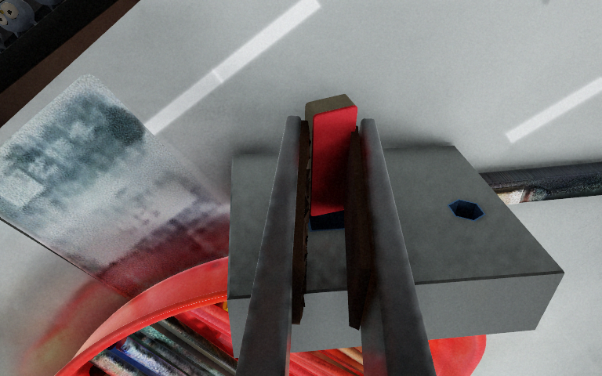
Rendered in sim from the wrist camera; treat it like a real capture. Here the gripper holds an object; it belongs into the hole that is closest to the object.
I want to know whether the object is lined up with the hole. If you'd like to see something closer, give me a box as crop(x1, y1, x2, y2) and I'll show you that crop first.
crop(180, 10, 450, 280)
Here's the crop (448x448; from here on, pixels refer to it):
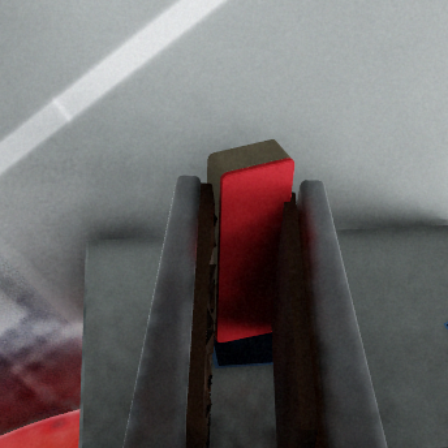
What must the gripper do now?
Roll the object 7° clockwise, as seen from its back end. Move the object 2.1 mm right and 5.2 mm farther from the camera. Then slide it straight in.
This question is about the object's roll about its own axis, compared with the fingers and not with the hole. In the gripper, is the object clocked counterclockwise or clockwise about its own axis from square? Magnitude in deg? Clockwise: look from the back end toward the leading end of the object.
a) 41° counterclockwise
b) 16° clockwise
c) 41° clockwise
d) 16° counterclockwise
d
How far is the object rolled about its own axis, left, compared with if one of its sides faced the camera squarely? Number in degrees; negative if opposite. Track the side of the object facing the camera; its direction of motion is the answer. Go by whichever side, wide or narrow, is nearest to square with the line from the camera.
-18
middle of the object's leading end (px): (238, 325)
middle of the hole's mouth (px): (248, 345)
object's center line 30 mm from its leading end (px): (246, 176)
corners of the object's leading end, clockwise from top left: (203, 314), (259, 307), (274, 336), (216, 344)
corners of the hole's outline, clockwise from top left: (210, 329), (276, 326), (288, 361), (218, 365)
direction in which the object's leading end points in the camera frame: [-0.01, 0.83, 0.56]
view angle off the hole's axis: 52°
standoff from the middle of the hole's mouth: 8.7 mm
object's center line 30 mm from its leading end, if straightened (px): (247, 176)
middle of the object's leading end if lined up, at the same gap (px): (251, 309)
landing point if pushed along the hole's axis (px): (236, 361)
